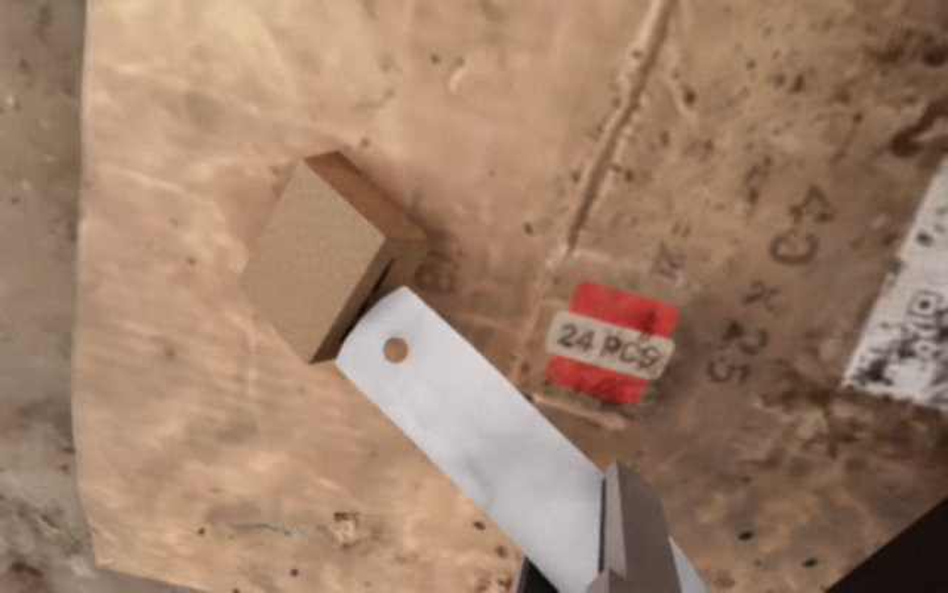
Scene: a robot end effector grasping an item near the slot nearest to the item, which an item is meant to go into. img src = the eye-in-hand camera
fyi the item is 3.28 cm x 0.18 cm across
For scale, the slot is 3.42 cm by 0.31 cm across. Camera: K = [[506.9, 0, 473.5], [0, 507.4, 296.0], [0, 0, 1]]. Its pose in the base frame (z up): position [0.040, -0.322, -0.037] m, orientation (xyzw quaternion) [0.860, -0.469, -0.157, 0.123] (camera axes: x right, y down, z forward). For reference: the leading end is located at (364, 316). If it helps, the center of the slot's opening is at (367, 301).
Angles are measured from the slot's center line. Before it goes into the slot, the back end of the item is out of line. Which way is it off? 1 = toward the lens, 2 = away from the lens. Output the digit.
2

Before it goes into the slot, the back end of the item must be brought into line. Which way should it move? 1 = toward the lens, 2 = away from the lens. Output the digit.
1

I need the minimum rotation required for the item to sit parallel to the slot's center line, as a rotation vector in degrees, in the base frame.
[-5, 1, 2]

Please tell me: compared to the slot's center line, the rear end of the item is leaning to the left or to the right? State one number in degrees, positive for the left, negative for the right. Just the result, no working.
-1

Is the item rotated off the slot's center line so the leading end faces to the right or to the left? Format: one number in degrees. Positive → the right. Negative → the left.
-1

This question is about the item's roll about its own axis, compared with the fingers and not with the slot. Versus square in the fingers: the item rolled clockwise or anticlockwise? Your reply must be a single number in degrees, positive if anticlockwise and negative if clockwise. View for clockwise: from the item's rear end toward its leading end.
-22

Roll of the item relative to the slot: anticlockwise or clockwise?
Clockwise

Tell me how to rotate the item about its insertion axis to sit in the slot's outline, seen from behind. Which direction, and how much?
Counterclockwise, 21 degrees

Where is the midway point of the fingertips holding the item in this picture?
(583, 531)

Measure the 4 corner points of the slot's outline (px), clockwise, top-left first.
(391, 258), (397, 258), (345, 341), (338, 342)

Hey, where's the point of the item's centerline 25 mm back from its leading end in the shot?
(420, 371)

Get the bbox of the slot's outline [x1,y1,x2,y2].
[338, 258, 397, 342]

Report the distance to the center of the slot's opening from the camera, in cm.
16.4 cm

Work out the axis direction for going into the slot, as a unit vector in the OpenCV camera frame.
[-0.70, -0.63, 0.33]

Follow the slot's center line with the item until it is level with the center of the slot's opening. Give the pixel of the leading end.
(358, 310)

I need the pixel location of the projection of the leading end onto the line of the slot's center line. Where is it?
(373, 308)
